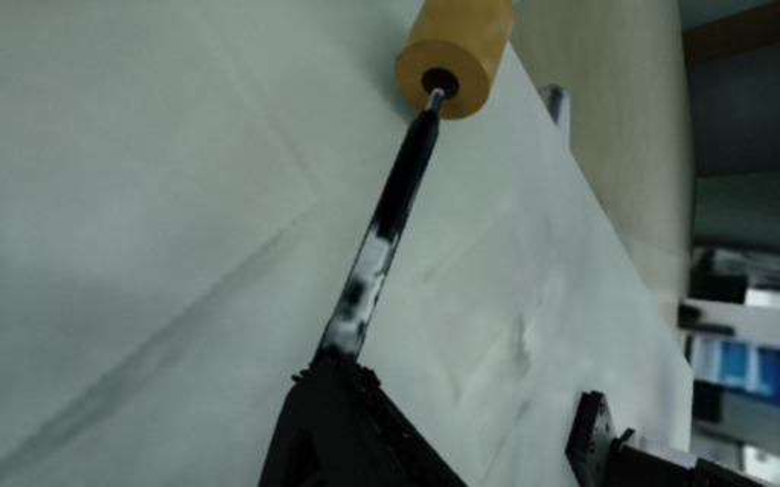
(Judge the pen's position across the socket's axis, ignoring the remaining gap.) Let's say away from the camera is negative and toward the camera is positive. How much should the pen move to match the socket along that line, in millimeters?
-1.7 mm

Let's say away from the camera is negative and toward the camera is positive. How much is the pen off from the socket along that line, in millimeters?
+1.7 mm
